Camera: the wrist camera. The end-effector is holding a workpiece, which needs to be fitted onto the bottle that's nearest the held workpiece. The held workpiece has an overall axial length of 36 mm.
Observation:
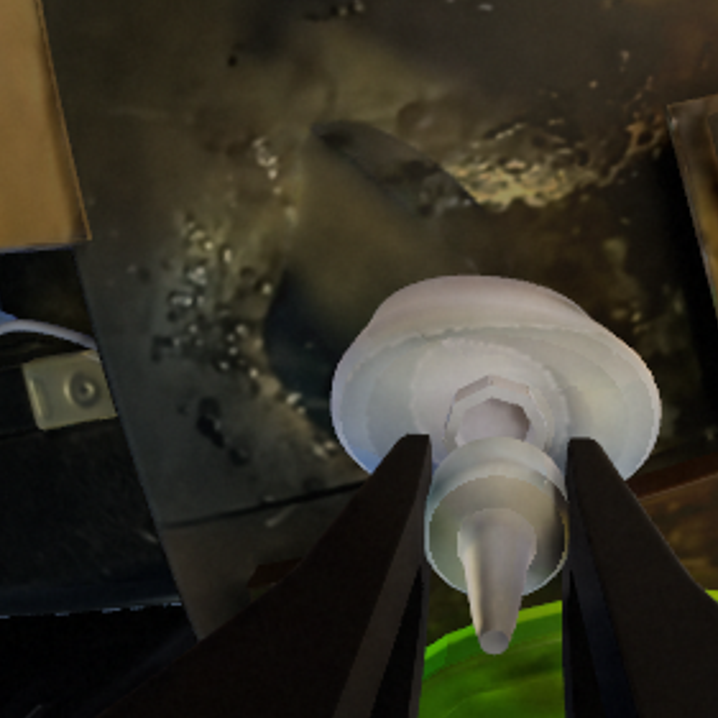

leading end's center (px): [497, 502]
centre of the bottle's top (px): [495, 436]
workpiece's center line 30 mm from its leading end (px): [494, 615]
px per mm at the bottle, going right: 8.6
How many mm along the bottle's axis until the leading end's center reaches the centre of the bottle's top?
Unclear when looking along the axis: roughly 0 to 11 mm. A side view would settle it.
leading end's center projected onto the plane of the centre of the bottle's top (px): [497, 497]
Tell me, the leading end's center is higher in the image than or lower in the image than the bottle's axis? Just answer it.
lower
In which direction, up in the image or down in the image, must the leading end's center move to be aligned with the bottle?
up
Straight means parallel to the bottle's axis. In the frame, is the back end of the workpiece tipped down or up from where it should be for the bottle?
down
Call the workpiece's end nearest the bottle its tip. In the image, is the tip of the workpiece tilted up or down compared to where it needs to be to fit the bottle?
up
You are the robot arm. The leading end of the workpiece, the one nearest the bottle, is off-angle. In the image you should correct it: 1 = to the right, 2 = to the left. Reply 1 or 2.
2
